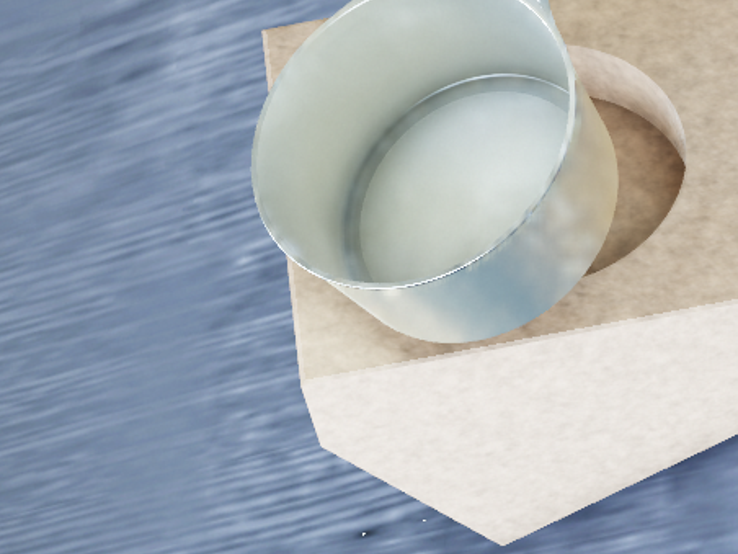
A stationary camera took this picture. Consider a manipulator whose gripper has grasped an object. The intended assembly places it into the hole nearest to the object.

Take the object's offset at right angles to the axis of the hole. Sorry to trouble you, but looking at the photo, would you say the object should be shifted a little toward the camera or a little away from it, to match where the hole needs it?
away
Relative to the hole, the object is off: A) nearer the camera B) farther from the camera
A
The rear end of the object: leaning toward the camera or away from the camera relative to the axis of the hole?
toward
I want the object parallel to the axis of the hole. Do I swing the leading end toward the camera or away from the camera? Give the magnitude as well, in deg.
6 degrees toward
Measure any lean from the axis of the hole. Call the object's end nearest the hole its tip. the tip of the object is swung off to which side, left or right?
right
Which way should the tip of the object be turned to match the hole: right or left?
Left
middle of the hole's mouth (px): (533, 162)
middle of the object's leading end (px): (478, 207)
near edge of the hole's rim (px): (561, 283)
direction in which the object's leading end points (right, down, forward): [0.36, 0.45, 0.81]
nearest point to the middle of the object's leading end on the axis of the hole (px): (522, 106)
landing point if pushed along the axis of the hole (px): (491, 262)
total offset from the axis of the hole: 34.3 mm
